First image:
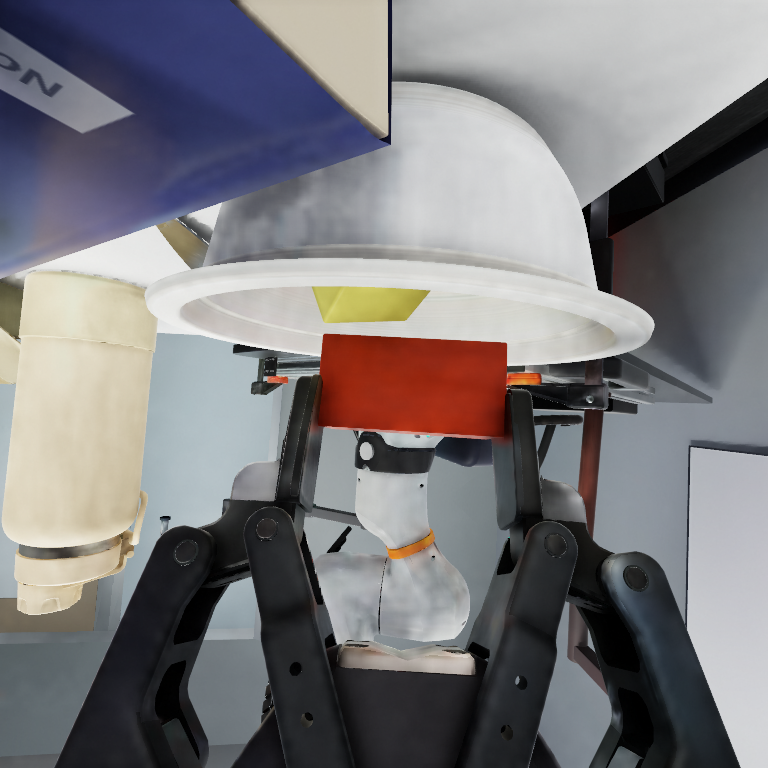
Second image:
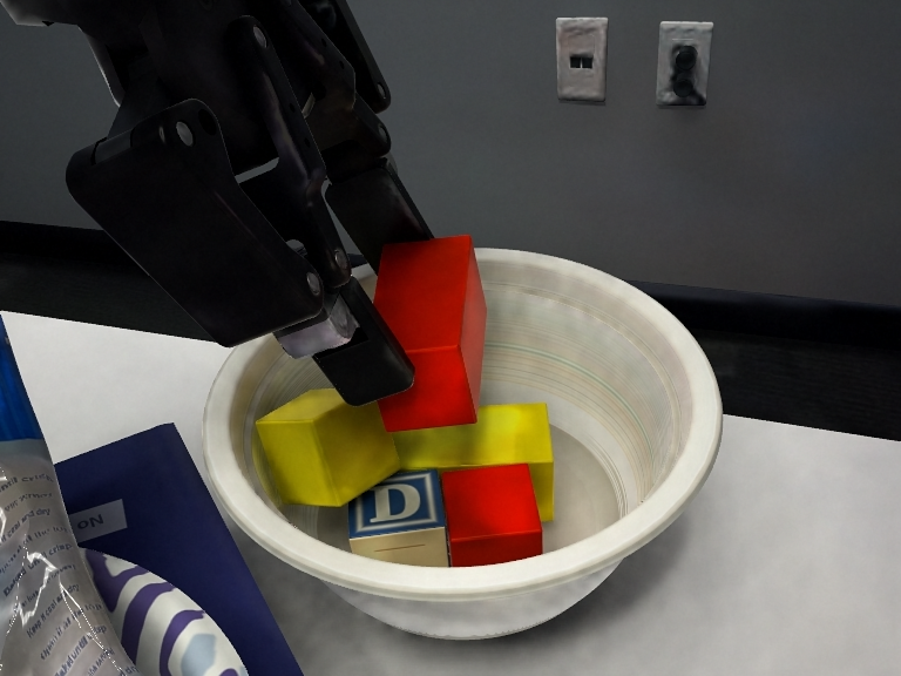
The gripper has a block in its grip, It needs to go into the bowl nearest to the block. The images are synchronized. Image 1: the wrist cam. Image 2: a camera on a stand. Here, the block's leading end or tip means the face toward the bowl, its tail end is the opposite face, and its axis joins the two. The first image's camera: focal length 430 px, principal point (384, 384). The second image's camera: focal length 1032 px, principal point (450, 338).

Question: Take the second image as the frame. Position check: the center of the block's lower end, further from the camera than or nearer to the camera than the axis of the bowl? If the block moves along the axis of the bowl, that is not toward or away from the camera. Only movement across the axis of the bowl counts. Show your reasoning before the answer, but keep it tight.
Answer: The second image: leading end at (439, 367), bowl at (459, 388)
The first image: leading end at (413, 346), bowl at (394, 340)
Let g be the gap along the axis, d the offset away from the second image's camera, and s the offset to the right in the second image
s ≈ -5.5 mm
In the second image it looks 7.0 mm out along the axis: 0.76 g + 0.65 d + 0.01 s = 7.0
In the first image it looks 6.7 mm across the axis (right is positive): 0.99 d + 0.14 s = 6.7
Solving: g = 2.8 mm, d = 7.5 mm
Answer: Further

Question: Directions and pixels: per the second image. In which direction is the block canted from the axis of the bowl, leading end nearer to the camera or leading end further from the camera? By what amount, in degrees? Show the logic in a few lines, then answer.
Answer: If it were straight, the block would be seen about 51° from end-on
It's seen about 51° from end-on
Its tail end leans 51 - 51 = 0°
Answer: 0°

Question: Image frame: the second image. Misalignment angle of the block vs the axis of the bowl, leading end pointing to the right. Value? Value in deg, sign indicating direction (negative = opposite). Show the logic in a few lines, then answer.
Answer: Leading end at (439, 367)
20 mm back along its center line: (429, 316)
If it were straight, that would be at (435, 316)
The difference has a component of 6.4 px to the left
At about 3.34 px/mm, that's 6.4 / 3.34 = 1.9 mm
Its tail end leans asin(1.9 / 20) = 5° that way, so its leading end points to the right
Answer: +5

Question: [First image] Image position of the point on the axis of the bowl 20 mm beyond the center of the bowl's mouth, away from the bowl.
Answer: (390, 396)

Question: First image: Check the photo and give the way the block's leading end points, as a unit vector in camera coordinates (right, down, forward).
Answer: [0.07, -0.99, 0.15]

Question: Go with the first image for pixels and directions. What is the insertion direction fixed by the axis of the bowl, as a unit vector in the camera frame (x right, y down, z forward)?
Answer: [0.06, -1.00, 0.05]

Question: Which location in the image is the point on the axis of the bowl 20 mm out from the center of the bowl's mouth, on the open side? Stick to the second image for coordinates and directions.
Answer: (455, 337)

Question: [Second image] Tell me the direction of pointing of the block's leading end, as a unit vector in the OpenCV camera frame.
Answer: [0.16, 0.78, 0.60]

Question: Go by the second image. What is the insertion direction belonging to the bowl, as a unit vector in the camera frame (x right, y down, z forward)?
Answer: [0.06, 0.79, 0.61]

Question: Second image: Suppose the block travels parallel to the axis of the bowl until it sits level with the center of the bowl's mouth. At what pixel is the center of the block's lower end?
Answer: (440, 374)

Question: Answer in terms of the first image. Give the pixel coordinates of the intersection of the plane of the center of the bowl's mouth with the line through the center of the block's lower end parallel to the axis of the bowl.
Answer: (413, 338)

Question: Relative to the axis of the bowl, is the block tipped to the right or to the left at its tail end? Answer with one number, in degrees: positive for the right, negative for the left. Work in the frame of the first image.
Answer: 0
